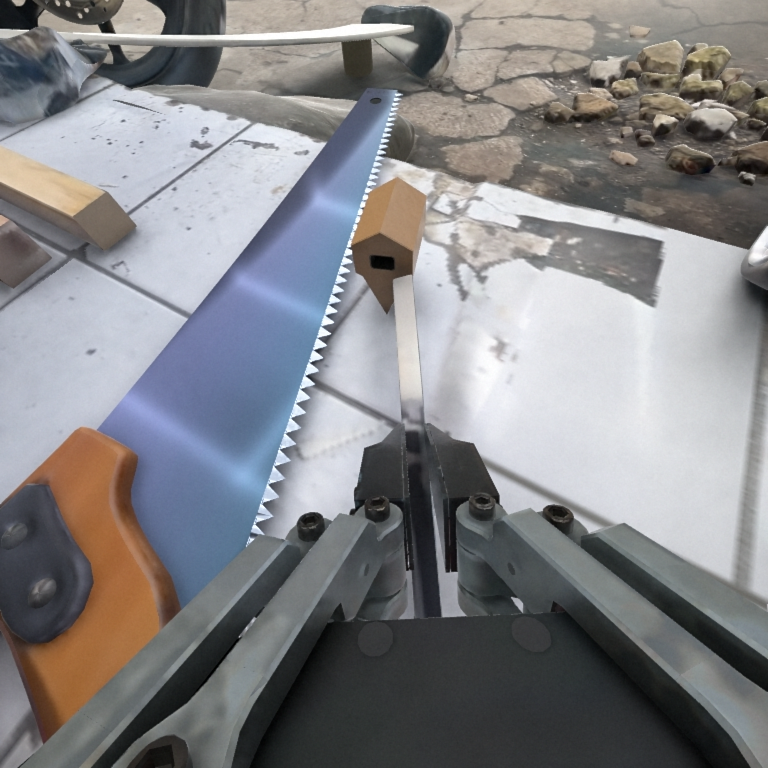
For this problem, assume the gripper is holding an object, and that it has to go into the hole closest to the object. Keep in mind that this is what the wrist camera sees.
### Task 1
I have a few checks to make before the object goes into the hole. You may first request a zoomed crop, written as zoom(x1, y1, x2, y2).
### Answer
zoom(350, 220, 470, 340)
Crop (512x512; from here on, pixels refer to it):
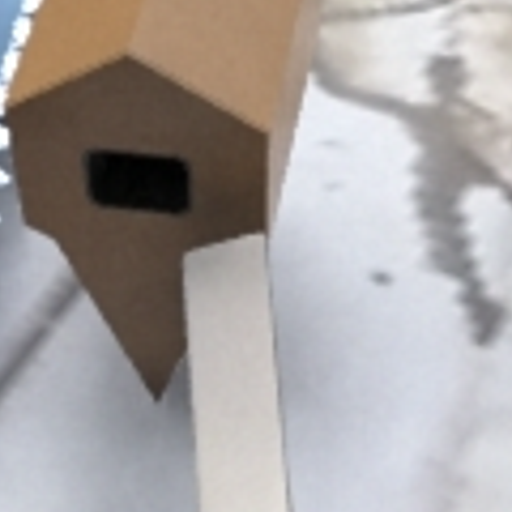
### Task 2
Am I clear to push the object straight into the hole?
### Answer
Not yet. Tilt the object's tail end 15° left, pivoting on its leading end. Roll it 8° clockwise, as seen from its tail end. Move the object 11.9 mm left and 2.1 mm to the near side. Then guide it straight in.
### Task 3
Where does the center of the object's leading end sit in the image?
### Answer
[227, 256]
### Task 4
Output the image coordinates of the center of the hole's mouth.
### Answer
[138, 182]
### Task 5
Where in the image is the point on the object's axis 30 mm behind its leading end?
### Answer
[245, 484]
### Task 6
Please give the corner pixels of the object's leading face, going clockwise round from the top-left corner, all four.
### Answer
[179, 246], [266, 230], [273, 267], [189, 281]
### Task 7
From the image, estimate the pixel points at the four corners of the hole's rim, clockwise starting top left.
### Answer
[85, 149], [187, 159], [189, 214], [92, 204]
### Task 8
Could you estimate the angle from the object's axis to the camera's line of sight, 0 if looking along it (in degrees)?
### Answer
50°
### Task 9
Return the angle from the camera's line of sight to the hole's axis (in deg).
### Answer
45°
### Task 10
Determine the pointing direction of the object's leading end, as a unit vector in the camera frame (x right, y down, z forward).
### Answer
[-0.04, -0.92, 0.39]
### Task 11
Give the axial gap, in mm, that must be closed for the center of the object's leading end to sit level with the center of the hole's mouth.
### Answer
5.0 mm
